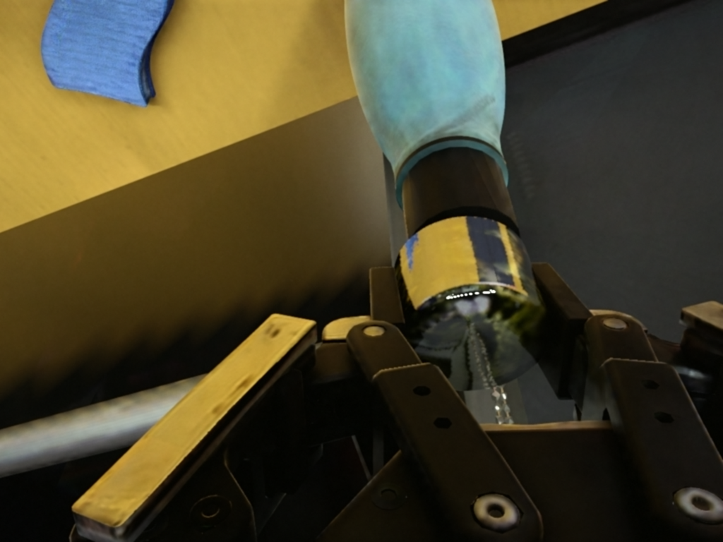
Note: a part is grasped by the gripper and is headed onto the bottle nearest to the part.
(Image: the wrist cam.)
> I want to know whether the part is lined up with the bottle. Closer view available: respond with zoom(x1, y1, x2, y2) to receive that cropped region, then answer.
zoom(320, 140, 630, 450)
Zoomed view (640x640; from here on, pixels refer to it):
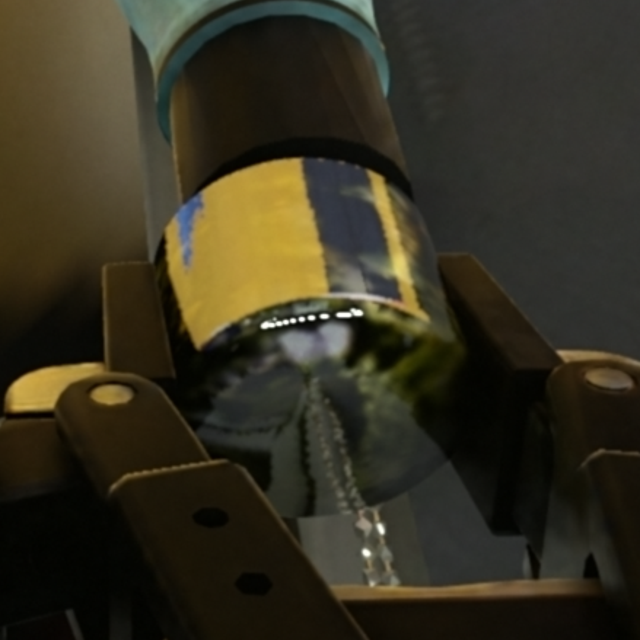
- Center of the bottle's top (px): [298, 224]
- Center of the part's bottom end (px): [289, 268]
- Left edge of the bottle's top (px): [183, 247]
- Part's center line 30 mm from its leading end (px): [319, 427]
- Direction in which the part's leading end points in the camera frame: [0.01, -0.65, 0.76]
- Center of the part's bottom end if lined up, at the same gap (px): [306, 264]
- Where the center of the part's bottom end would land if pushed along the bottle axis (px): [282, 228]
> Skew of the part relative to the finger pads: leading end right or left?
Right
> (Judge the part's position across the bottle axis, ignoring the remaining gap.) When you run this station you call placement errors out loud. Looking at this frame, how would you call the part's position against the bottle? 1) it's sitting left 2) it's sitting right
1
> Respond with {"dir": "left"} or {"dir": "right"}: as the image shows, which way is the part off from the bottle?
{"dir": "left"}
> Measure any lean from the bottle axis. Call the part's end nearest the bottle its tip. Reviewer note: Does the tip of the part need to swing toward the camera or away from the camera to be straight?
The tip needs to swing 7° toward the camera.
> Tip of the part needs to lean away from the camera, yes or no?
No
